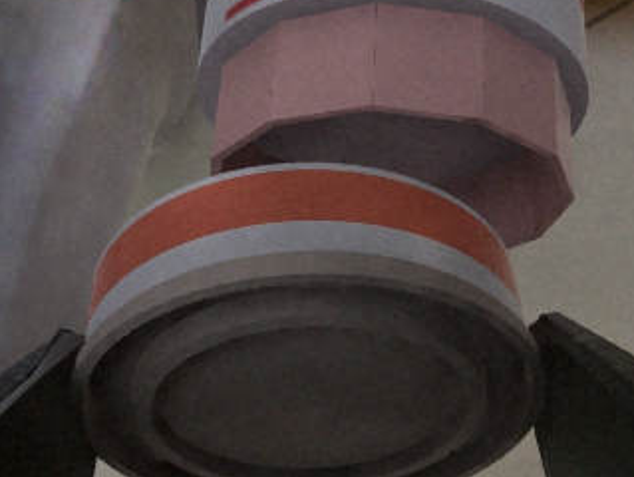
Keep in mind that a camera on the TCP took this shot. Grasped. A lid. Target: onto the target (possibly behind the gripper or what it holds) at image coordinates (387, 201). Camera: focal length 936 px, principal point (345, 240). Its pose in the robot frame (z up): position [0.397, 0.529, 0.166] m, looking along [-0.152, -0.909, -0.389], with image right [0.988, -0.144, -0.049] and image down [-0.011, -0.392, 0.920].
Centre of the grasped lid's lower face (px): (307, 308)
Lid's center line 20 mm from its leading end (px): (312, 416)
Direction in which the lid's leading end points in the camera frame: [-0.06, -0.77, 0.64]
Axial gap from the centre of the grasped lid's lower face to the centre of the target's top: 19 mm
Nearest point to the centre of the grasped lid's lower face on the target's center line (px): (384, 306)
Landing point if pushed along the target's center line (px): (314, 204)

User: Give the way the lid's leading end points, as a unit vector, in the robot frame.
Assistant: [-0.15, -0.27, -0.95]

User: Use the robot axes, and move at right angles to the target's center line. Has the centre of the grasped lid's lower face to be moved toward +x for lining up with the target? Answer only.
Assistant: Yes

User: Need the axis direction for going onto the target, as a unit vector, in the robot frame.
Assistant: [0.00, 0.00, -1.00]

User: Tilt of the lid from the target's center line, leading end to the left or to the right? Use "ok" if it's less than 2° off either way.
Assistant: Left

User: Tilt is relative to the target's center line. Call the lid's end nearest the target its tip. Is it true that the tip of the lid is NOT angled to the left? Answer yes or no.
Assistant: no

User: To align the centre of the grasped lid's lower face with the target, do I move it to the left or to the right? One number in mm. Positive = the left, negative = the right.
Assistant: -12

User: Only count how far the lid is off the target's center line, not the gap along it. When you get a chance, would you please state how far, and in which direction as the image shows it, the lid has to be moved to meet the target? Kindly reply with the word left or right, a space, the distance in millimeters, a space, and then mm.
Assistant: right 12 mm

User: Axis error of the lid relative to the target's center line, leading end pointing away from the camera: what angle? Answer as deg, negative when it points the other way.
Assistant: 17
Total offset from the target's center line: 13 mm
